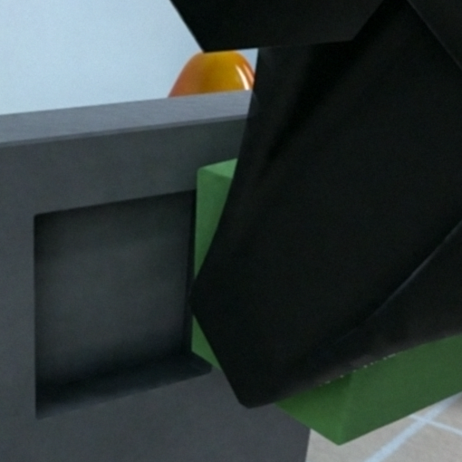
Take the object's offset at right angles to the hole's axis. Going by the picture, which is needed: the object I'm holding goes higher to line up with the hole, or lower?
lower
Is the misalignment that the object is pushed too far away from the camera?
Yes
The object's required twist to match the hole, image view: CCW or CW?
CW
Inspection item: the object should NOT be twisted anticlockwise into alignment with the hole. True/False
True
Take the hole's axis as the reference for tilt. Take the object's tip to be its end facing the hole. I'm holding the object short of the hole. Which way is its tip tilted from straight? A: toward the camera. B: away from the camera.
A
